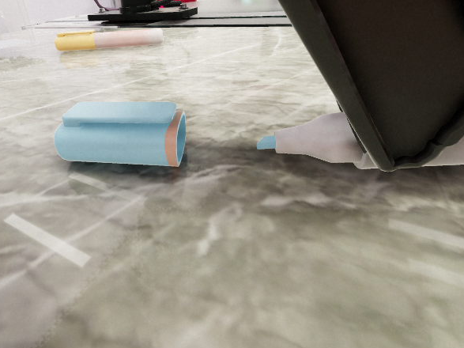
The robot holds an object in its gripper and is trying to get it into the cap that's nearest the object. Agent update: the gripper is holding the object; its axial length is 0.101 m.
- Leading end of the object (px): (256, 144)
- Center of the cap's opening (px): (181, 137)
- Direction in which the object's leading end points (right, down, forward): [-0.95, 0.06, 0.32]
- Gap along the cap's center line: 26 mm
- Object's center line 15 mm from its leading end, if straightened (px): (304, 145)
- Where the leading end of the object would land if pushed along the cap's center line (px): (182, 142)
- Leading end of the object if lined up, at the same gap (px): (257, 139)
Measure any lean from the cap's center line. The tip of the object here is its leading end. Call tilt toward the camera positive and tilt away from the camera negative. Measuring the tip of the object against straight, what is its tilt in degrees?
-7°
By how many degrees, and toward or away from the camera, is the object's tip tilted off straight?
7 degrees, away from the camera.
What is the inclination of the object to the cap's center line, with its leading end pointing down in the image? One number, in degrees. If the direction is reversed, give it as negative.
7
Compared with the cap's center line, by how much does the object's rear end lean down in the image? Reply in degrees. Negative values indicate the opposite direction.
-7
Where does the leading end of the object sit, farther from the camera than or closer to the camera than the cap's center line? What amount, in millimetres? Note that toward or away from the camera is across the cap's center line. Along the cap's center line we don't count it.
Hard to tell from this view: probably between 6 mm closer and 4 mm farther. I'd look again from closer, or from another side.
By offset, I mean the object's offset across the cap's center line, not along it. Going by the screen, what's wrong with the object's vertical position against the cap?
It's low
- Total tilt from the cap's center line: 10°
